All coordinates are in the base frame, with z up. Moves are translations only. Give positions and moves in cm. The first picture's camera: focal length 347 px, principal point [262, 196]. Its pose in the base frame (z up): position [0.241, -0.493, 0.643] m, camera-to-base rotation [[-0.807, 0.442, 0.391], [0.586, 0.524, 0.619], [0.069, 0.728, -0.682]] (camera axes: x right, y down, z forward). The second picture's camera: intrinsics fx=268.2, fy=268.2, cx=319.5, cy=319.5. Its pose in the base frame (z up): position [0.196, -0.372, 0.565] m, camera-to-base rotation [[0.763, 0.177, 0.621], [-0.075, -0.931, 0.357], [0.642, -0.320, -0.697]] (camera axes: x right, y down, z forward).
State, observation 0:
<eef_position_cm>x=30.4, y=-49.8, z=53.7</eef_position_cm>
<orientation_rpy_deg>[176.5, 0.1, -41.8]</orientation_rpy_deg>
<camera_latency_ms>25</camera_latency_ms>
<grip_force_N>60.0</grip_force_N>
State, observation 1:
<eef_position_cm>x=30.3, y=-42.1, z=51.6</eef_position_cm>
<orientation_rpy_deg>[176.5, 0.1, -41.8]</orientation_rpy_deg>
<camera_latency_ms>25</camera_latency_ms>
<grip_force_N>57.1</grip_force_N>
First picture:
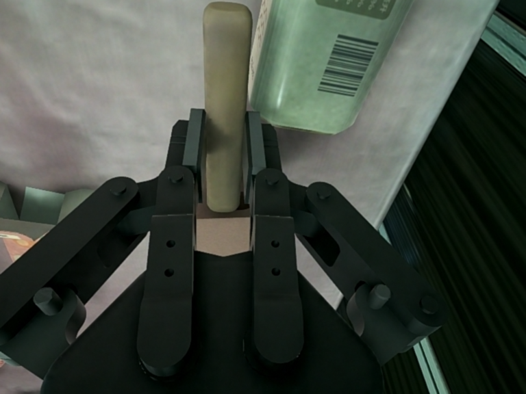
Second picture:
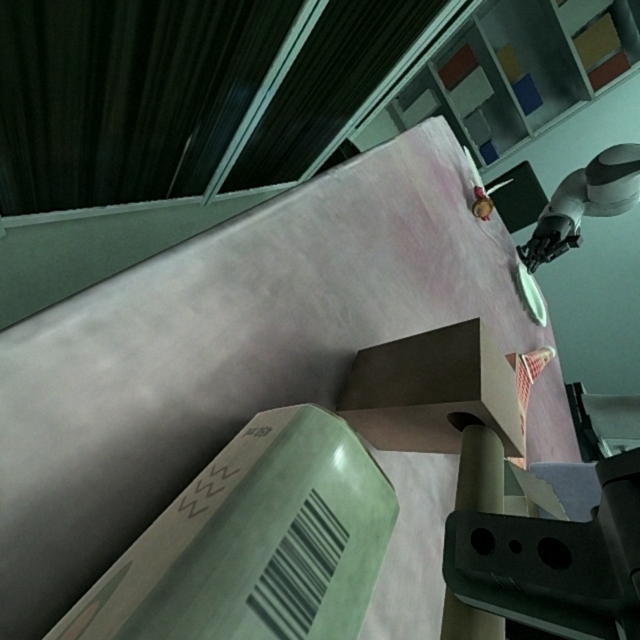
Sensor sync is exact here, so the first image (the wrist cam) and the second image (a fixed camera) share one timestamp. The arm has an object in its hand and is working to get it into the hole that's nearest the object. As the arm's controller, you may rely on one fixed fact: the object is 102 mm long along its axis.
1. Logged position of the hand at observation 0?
x=30.4, y=-49.8, z=53.7

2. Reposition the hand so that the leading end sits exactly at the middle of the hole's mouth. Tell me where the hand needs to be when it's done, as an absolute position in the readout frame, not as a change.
x=29.7, y=-41.5, z=51.3
